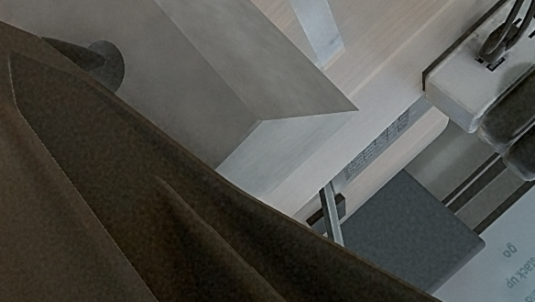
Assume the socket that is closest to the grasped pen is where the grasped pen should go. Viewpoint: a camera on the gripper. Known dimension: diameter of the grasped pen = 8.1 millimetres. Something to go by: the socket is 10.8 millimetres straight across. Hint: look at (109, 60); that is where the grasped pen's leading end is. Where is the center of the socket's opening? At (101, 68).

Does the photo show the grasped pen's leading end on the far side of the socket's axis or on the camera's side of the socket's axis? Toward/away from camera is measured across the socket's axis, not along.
Camera's side

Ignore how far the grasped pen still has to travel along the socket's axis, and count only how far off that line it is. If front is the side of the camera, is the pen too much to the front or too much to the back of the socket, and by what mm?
Too much to the front, 2.4 mm.

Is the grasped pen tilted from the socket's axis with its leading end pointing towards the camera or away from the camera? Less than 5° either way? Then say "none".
none

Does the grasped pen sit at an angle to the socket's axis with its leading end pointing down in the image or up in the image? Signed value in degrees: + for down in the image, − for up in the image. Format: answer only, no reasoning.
-1

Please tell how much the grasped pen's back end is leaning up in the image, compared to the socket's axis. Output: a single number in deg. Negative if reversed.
-1
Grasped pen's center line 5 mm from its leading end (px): (91, 60)
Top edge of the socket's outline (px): (102, 40)
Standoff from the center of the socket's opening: 0.8 mm
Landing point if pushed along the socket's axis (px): (111, 60)
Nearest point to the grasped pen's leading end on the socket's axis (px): (99, 68)
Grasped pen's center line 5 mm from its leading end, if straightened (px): (92, 60)
